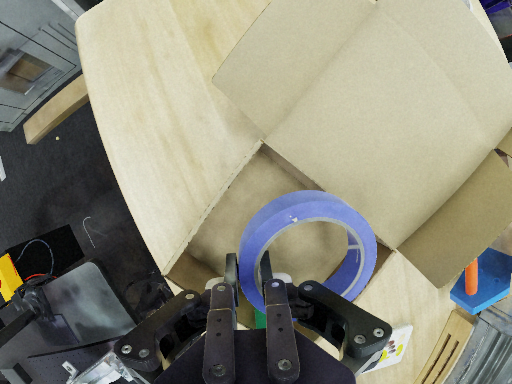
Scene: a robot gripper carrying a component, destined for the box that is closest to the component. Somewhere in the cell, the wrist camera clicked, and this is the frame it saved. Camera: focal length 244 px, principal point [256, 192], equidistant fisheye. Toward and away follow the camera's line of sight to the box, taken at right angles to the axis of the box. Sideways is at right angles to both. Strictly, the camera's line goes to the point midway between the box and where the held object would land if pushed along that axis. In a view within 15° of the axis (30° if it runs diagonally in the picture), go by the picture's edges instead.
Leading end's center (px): [303, 252]
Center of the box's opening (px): [287, 268]
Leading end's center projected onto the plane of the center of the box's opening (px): [299, 246]
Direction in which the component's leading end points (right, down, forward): [-0.05, -0.27, 0.96]

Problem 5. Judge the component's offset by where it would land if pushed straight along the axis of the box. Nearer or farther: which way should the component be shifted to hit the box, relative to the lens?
Farther

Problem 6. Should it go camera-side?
No.
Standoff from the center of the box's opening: 16.6 mm

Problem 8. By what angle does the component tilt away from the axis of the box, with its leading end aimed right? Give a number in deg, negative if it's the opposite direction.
+5
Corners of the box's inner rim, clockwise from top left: [263, 141], [394, 250], [302, 353], [165, 275]

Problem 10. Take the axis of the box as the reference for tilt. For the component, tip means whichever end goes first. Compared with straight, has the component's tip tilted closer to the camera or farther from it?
Closer to the camera.
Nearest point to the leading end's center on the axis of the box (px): [291, 276]
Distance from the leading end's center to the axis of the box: 22.3 mm
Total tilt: 9 degrees
